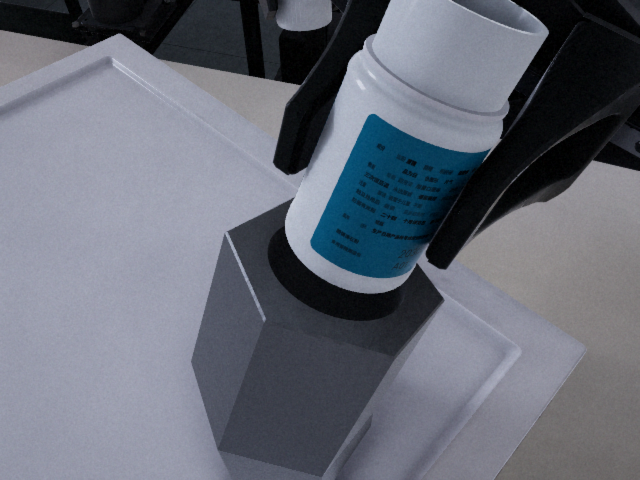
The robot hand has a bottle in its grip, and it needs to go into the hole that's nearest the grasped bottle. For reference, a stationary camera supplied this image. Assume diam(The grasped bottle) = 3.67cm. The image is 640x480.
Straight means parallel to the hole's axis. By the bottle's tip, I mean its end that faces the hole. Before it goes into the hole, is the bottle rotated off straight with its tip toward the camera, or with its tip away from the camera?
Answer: It's rotated with its tip away from the camera.

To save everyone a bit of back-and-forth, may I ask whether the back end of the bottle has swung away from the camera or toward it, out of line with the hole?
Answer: Toward

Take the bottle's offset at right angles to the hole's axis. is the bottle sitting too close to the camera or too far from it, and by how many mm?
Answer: too close to the camera, 2.5 mm

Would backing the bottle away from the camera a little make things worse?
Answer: No

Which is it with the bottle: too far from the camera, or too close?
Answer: Too close to the camera, 2.5 mm.

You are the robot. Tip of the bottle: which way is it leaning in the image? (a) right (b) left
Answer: b

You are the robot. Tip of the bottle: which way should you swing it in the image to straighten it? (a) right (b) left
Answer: a

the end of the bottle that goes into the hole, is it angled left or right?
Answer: left
